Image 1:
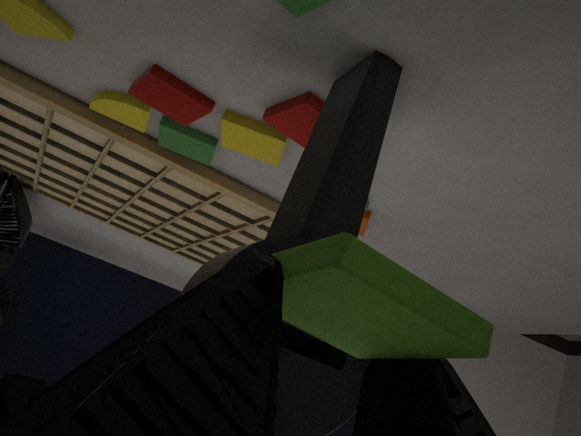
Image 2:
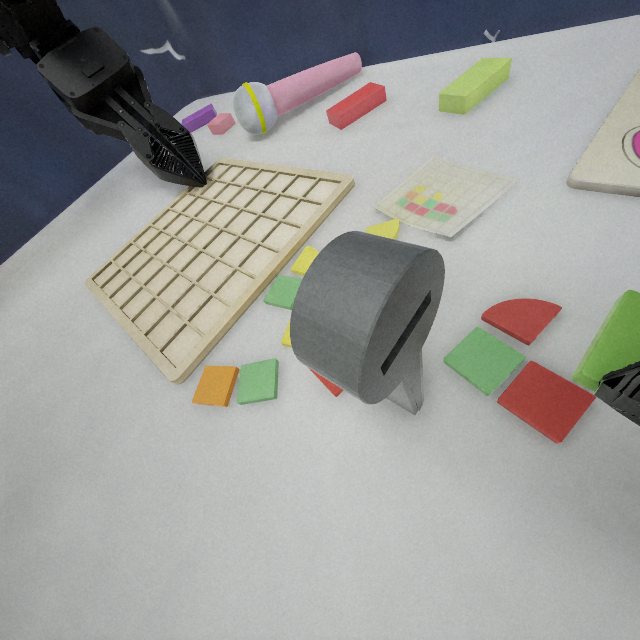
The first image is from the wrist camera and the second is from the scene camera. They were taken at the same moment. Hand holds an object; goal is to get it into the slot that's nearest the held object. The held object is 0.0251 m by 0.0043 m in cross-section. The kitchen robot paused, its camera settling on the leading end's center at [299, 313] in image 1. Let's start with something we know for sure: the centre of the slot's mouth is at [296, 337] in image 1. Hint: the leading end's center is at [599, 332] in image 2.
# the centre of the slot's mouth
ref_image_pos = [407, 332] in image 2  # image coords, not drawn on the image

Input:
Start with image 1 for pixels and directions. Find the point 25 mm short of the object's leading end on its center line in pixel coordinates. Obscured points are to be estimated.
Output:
[421, 299]

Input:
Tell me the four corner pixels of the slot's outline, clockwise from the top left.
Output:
[247, 301], [349, 345], [342, 371], [237, 328]

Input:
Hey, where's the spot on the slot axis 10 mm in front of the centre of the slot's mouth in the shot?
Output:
[317, 339]

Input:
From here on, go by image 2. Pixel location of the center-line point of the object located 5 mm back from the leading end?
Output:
[628, 345]

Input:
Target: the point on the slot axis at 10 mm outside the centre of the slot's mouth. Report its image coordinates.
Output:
[443, 347]

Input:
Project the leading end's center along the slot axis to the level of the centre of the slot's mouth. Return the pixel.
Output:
[437, 282]

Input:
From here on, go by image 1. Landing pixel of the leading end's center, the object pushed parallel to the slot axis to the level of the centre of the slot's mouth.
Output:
[224, 312]

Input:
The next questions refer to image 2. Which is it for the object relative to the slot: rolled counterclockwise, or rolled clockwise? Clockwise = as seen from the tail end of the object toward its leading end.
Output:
Clockwise

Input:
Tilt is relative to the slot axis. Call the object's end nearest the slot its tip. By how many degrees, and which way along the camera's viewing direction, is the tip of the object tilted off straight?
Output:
3° toward the camera

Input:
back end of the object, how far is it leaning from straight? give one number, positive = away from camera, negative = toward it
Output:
+3°

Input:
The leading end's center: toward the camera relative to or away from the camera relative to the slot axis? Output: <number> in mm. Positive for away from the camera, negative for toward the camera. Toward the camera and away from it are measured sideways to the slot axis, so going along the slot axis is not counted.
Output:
8

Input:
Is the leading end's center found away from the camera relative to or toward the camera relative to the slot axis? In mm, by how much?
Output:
Away, 8 mm

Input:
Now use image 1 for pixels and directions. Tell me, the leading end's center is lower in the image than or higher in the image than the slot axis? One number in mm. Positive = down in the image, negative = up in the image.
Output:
-4

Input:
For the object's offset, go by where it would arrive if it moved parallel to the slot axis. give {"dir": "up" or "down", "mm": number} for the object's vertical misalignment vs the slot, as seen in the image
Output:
{"dir": "up", "mm": 4}

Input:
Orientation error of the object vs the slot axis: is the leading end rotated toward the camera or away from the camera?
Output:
Toward

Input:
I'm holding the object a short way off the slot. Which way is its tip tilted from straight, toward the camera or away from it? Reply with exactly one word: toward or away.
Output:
toward
